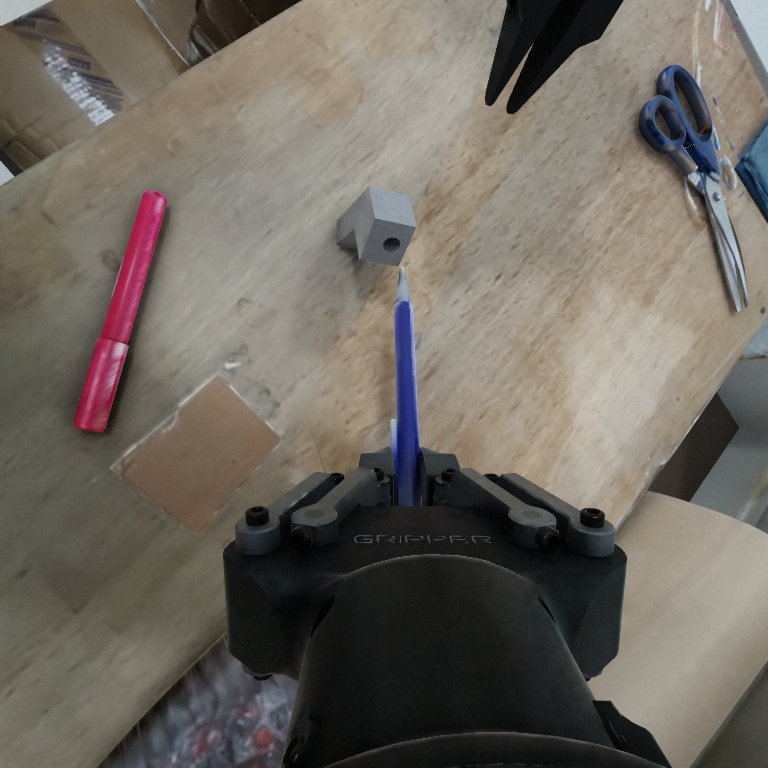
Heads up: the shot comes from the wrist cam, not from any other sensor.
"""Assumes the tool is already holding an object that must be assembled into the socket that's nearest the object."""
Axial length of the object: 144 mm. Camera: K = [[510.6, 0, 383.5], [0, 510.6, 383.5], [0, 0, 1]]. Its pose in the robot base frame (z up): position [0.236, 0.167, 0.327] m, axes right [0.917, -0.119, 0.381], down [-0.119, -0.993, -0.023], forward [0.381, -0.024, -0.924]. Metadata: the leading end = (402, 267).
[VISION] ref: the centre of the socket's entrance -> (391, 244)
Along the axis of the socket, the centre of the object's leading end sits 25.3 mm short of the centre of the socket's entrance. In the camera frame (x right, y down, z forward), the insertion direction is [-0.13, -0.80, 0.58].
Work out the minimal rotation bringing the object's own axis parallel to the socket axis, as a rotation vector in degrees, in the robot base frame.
[-12, 4, 2]
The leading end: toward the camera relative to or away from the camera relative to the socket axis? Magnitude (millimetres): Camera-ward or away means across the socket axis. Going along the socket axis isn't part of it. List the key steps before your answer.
Leading end at (402, 267), socket at (391, 244)
Gap along the axis ≈ 25.3 mm
Pushed straight in, it lands at (395, 236)
Its miss has a component of 7.0 px toward the camera
Scale that way ≈ 1.46 px/mm
Offset = 7.0 / 1.46 = 4.8 mm
So: 4.8 mm toward
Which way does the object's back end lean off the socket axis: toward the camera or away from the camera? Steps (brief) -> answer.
If it were straight, the object would be seen about 42° from end-on
It's seen about 52° from end-on
Its back end leans 52 - 42 = 10° away from the camera, so its leading end points toward the camera
So: Away
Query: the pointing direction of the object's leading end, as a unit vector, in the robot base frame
[0.26, 0.89, -0.37]
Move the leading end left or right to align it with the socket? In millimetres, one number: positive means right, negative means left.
-2.7
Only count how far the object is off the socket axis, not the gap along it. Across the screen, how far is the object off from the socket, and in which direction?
2.7 mm to the right
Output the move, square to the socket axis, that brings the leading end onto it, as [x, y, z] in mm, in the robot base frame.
[-0.5, -3.1, -4.5]
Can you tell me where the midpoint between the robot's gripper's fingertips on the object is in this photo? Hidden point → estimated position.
(403, 449)
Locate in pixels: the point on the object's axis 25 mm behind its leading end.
(403, 308)
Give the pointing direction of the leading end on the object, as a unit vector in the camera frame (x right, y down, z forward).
[-0.01, -0.91, 0.42]
